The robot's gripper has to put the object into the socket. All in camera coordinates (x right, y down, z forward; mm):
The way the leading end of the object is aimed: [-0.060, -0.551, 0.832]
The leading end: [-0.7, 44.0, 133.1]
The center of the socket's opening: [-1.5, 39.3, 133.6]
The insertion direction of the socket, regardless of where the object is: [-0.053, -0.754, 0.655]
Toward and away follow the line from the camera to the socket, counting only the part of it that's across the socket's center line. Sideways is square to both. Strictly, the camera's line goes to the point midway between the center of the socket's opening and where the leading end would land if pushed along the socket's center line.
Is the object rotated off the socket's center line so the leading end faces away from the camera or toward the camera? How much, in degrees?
Away, 15°
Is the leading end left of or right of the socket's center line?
Right
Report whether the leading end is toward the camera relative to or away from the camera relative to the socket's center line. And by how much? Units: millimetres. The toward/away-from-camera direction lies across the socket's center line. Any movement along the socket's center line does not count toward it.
Away, 2.7 mm
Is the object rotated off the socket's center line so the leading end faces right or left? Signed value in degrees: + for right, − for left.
-1
